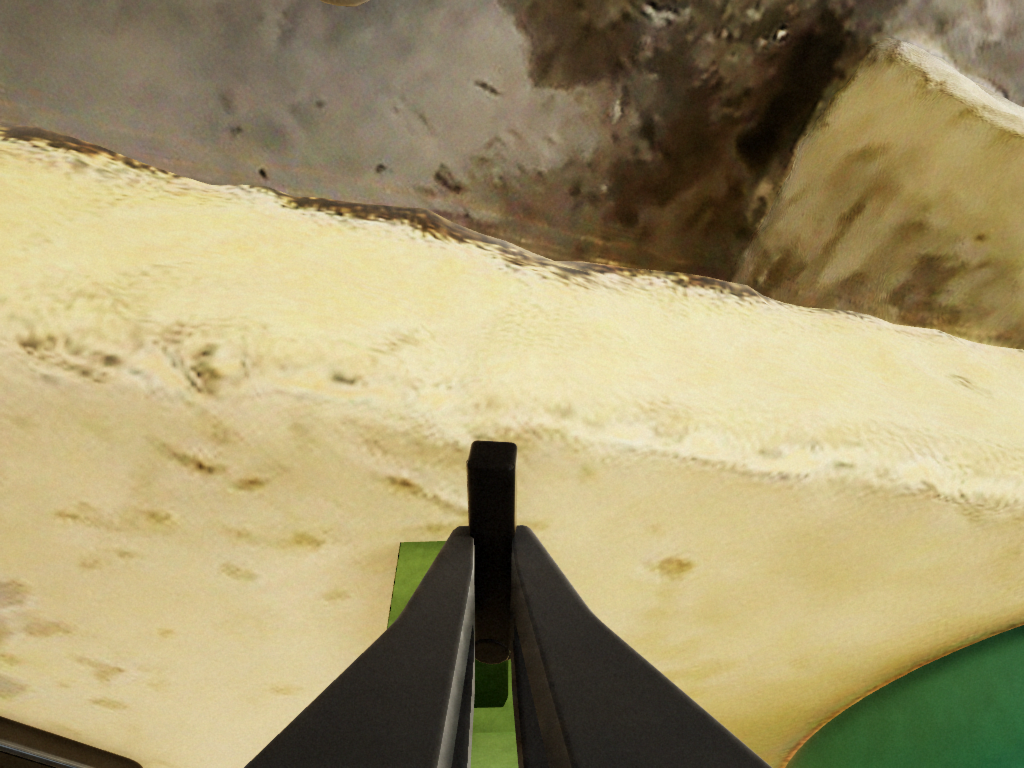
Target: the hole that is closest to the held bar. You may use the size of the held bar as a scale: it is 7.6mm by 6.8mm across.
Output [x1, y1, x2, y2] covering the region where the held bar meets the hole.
[370, 490, 630, 750]
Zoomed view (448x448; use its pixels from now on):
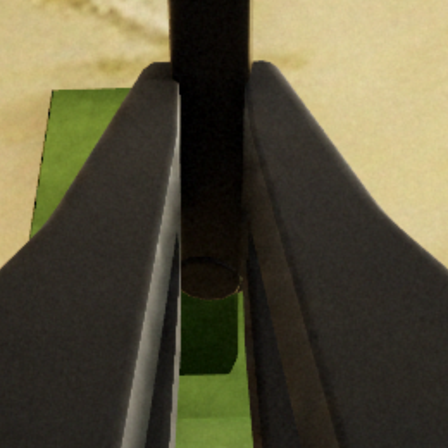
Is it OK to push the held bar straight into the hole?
No. Tilt the held bar's tail end 4 deg left and 6 deg toward the camera, pivoting on its leading end. Twist it 5 deg counterclockwise, as seen from its tail end. Shift the held bar 4 mm left and 3 mm away from the camera. Then push it straight in.
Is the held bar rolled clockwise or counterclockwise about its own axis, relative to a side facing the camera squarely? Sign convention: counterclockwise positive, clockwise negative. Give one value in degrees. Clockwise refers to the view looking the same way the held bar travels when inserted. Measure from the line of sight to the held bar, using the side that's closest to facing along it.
-7
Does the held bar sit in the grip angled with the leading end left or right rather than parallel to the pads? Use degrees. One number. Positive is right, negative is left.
1
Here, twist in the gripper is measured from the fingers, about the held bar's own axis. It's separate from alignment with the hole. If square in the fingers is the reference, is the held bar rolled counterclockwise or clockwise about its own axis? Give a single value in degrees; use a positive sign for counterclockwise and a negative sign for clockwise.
-7
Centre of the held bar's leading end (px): (214, 273)
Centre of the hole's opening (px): (185, 325)
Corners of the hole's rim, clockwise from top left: (136, 279), (238, 277), (237, 374), (128, 376)
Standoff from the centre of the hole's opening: 16 mm
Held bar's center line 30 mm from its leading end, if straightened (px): (191, 102)
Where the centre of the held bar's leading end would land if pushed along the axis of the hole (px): (224, 343)
